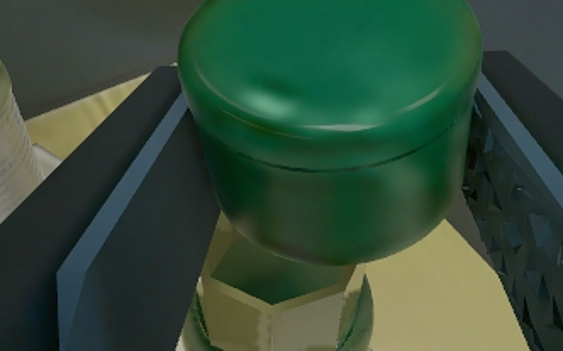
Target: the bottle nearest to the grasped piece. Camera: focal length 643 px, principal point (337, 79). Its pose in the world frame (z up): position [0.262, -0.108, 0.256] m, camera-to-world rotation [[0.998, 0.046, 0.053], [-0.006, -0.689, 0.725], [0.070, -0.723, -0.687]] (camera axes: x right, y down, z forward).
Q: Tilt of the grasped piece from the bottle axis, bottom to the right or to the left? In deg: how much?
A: right, 7°
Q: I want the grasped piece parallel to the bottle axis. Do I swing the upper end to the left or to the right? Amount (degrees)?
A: right, 7°
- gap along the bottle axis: 17.1 mm
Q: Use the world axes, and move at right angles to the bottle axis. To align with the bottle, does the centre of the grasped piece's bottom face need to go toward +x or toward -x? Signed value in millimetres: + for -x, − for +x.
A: 7.9
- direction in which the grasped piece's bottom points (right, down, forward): [0.05, 0.75, 0.66]
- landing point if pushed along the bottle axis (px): (330, 228)
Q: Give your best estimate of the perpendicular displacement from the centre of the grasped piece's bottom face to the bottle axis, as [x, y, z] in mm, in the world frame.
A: [-7.9, 0.0, 0.0]
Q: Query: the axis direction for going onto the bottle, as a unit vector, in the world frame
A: [0.00, 0.00, -1.00]
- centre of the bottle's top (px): (279, 226)
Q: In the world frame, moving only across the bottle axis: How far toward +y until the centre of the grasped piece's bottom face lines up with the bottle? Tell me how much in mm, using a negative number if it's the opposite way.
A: 0.0
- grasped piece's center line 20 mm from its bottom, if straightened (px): (349, 49)
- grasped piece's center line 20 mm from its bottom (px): (329, 45)
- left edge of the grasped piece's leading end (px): (214, 161)
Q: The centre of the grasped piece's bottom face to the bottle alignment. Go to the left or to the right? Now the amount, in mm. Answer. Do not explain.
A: left, 7.9 mm
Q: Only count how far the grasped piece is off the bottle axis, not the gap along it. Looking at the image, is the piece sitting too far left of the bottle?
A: No
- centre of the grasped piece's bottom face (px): (337, 158)
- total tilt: 7°
